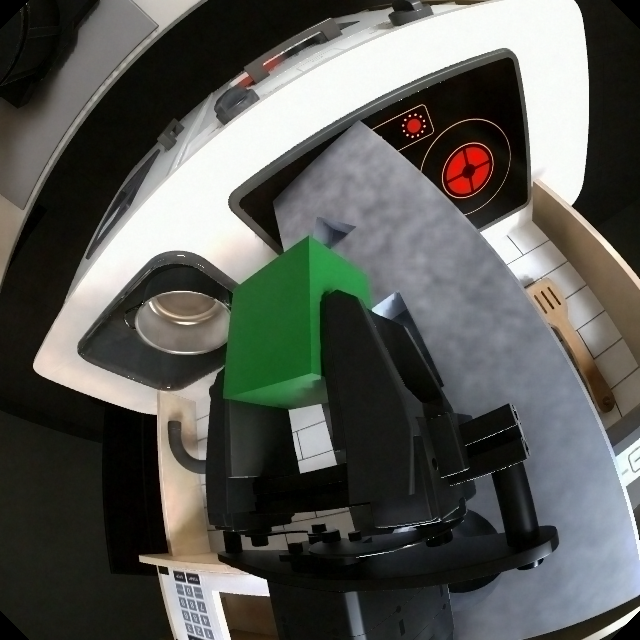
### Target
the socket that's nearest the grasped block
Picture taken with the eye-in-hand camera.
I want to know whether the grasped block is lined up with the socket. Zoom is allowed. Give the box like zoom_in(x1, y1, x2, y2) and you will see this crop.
zoom_in(140, 230, 470, 560)
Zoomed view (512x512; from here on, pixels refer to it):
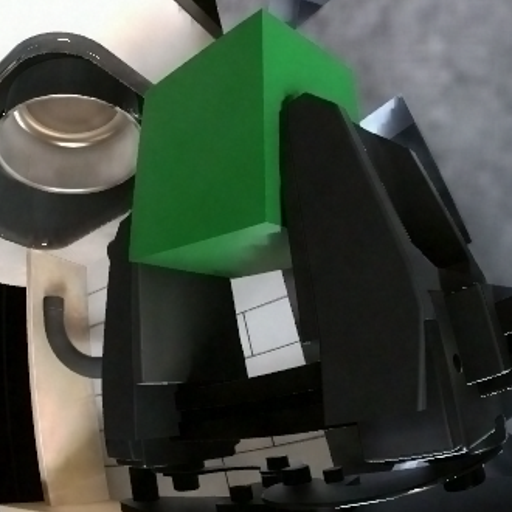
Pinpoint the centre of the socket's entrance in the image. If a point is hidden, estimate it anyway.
[364, 205]
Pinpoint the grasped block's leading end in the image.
[290, 179]
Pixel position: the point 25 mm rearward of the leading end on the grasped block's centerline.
[196, 143]
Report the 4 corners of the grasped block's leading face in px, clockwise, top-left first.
[233, 130], [352, 70], [373, 249], [233, 278]
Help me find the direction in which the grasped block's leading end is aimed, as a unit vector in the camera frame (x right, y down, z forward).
[0.68, 0.31, 0.66]
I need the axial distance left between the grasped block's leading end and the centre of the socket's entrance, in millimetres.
26 mm
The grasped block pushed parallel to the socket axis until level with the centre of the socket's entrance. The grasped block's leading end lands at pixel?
[356, 203]
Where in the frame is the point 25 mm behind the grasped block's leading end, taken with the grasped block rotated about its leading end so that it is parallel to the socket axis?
[198, 144]
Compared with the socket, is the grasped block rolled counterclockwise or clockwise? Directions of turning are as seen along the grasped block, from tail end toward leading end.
Clockwise
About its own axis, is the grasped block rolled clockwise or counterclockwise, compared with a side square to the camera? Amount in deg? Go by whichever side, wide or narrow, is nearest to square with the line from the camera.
Counterclockwise, 31.4 degrees
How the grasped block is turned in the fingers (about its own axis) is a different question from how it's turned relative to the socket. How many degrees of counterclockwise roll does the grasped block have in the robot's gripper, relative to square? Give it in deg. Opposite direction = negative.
-10.0
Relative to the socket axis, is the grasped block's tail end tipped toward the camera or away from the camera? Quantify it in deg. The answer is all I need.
Away, 1.4 degrees
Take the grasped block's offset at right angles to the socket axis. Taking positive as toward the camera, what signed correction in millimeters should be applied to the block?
+2 mm
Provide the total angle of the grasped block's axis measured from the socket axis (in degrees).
1.4 degrees
